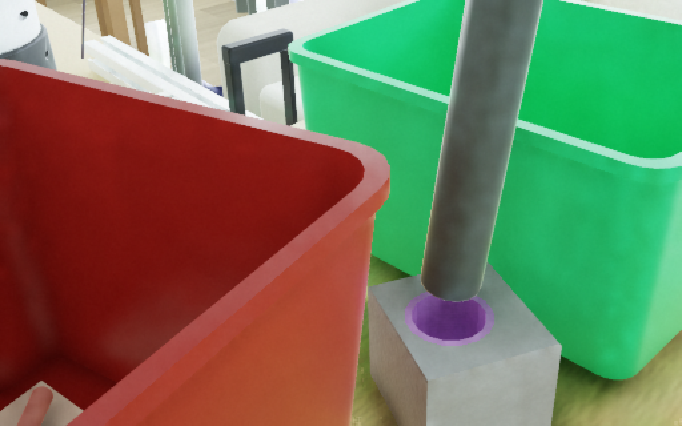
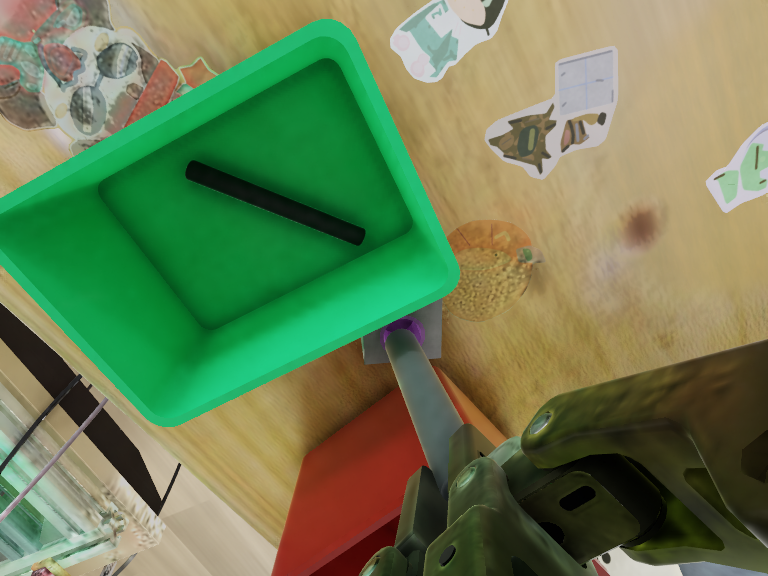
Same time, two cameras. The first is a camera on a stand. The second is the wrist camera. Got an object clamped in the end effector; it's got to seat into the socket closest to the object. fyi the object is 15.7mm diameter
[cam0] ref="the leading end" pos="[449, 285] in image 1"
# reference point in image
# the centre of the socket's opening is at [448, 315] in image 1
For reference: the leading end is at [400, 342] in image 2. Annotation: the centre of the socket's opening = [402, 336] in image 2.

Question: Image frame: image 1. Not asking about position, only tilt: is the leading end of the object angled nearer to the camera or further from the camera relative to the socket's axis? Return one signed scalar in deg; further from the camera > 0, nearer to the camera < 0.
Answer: -1
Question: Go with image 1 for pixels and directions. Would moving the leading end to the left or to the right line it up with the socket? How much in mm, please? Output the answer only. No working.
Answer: 0 mm
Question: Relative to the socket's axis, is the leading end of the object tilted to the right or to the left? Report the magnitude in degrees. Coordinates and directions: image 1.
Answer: 7° left
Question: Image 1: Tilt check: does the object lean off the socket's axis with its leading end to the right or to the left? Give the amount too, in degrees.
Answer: 7° left
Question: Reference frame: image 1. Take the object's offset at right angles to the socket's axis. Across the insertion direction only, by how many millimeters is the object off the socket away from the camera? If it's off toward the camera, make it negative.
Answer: +3 mm
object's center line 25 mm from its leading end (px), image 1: [465, 204]
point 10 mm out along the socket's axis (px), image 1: [450, 285]
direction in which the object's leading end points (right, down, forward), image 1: [-0.08, 0.85, 0.52]
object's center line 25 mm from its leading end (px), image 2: [410, 364]
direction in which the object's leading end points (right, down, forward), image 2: [-0.15, -0.28, 0.95]
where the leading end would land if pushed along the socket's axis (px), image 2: [398, 334]
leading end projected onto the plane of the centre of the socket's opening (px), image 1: [448, 309]
